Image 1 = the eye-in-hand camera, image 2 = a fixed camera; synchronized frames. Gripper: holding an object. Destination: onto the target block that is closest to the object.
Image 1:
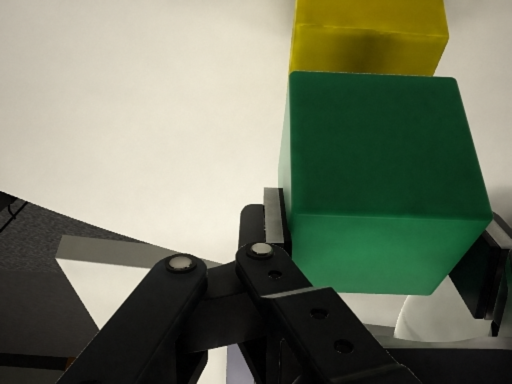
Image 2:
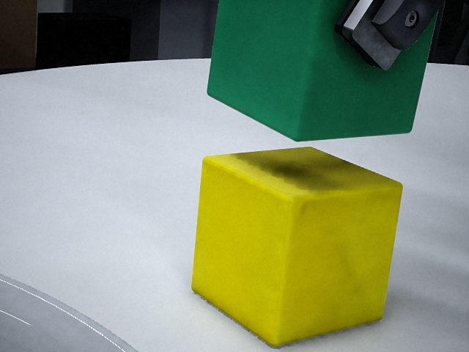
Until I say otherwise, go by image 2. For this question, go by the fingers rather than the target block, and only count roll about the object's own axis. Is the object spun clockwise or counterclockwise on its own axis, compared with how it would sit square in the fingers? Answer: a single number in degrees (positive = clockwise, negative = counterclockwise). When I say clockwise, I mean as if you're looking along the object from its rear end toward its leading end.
1
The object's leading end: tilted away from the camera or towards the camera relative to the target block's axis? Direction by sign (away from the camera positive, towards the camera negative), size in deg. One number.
3
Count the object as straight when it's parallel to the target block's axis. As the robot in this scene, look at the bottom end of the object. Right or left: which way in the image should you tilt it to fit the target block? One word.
right
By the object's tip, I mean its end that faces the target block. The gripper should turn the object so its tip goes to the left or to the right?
So the tip goes to the right.
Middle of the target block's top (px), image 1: (357, 86)
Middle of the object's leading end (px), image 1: (357, 126)
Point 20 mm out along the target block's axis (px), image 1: (358, 129)
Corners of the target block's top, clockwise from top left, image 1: (295, 23), (451, 37), (408, 137), (283, 125)
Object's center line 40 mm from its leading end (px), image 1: (369, 230)
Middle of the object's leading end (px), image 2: (307, 115)
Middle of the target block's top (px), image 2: (301, 168)
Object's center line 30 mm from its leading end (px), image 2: (323, 25)
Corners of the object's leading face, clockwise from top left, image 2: (203, 95), (316, 91), (413, 135), (295, 144)
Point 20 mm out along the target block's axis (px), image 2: (308, 110)
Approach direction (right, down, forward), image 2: [-0.10, 0.96, 0.28]
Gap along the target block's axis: 18.3 mm
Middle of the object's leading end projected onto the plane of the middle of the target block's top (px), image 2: (300, 168)
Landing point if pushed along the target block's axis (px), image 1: (356, 86)
